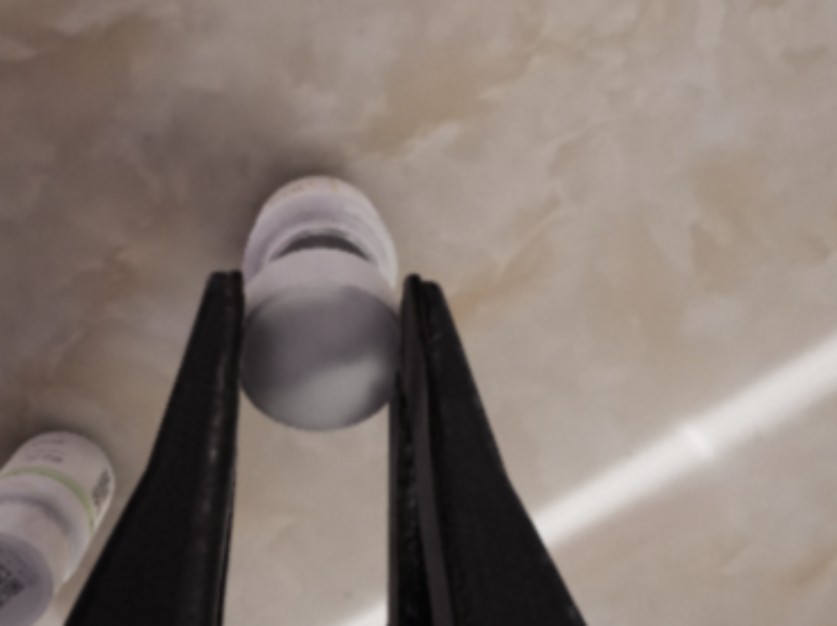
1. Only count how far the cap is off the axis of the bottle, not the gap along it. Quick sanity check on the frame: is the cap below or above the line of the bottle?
Below
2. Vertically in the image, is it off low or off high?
Low
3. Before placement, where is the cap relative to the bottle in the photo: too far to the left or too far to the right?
It's too far to the left.
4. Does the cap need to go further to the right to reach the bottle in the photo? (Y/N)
Y
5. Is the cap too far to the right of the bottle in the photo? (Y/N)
N
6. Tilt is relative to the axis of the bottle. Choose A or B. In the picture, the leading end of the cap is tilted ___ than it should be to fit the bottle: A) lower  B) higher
B
